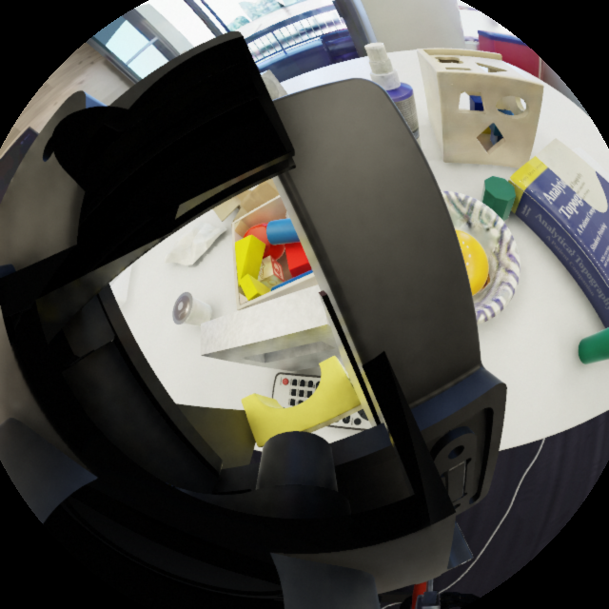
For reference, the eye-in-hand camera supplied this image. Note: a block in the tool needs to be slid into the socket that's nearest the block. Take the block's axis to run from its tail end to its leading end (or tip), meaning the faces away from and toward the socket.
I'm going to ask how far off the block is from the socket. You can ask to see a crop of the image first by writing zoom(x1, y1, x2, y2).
zoom(190, 270, 420, 500)
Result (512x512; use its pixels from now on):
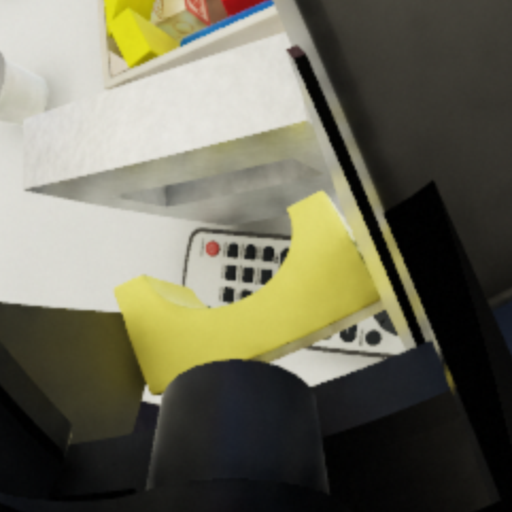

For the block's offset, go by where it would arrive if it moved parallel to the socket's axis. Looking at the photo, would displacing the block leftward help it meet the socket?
Yes

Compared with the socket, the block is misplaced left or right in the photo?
Right
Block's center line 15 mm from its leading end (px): [253, 303]
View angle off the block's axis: 72.7 deg

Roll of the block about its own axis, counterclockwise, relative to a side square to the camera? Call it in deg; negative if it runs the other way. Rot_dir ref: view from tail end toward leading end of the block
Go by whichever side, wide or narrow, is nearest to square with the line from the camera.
15.5
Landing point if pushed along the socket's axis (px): [222, 168]
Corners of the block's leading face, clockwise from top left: [111, 286], [321, 185], [342, 215], [165, 299]
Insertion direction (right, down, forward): [-0.13, -0.91, 0.39]
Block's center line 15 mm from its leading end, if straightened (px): [239, 308]
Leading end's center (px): [232, 252]

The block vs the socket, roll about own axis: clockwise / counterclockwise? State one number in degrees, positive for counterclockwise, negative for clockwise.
-8.4

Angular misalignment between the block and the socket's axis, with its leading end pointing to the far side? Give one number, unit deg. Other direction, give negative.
13.5

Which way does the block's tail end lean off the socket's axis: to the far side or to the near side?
Near side
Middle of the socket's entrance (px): [218, 186]

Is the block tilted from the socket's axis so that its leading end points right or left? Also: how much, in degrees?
13.7 deg left

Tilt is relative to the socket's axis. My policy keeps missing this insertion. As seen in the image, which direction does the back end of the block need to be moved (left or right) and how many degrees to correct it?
Left, 13.7 degrees
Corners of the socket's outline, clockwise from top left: [111, 196], [290, 157], [325, 174], [166, 207]

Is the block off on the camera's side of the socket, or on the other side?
the camera's side

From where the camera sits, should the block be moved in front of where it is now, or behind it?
behind
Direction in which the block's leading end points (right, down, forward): [-0.36, -0.75, 0.56]
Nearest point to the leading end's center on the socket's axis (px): [226, 258]
